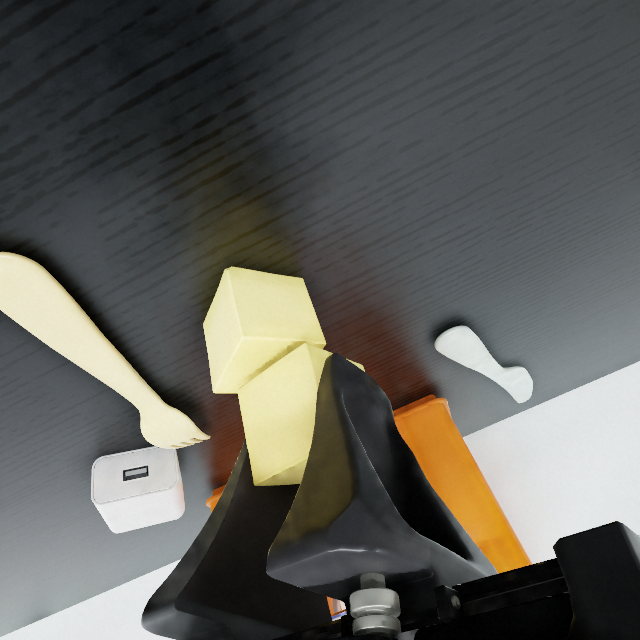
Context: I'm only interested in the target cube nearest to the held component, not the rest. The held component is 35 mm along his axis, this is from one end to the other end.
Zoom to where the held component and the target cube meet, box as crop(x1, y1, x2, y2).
crop(140, 190, 470, 520)
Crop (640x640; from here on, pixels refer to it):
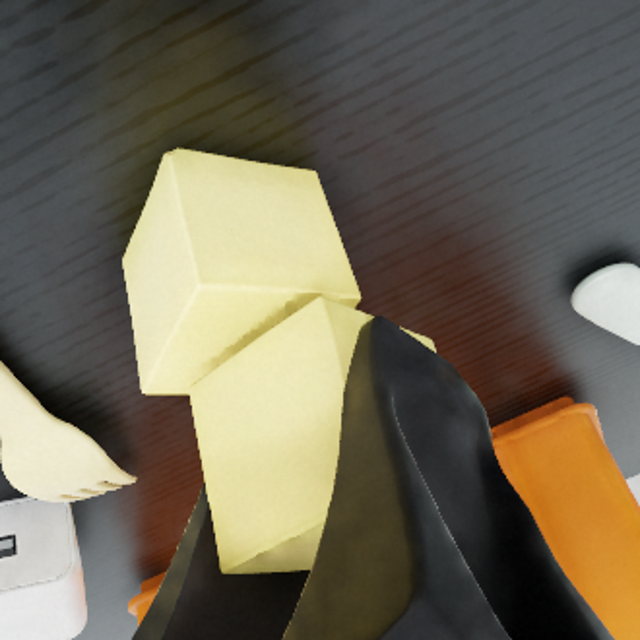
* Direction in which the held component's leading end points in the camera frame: [-0.24, -0.80, 0.56]
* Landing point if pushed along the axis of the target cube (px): (304, 332)
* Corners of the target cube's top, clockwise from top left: (197, 284), (366, 298), (294, 398), (139, 397)
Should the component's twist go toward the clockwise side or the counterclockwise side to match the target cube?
counterclockwise
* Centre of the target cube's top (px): (251, 348)
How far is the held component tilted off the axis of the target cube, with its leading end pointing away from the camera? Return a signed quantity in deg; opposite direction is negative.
-4
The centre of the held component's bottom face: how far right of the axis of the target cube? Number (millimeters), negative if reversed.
10.5
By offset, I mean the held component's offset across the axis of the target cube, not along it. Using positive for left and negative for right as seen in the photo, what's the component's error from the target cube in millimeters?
-10.5 mm
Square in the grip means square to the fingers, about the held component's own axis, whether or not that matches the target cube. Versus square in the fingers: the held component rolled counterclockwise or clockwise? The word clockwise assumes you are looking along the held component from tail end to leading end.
Clockwise
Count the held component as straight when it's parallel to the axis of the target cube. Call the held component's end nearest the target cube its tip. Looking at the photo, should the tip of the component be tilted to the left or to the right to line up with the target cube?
To the left.
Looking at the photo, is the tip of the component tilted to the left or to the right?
To the right.
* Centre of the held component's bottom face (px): (312, 361)
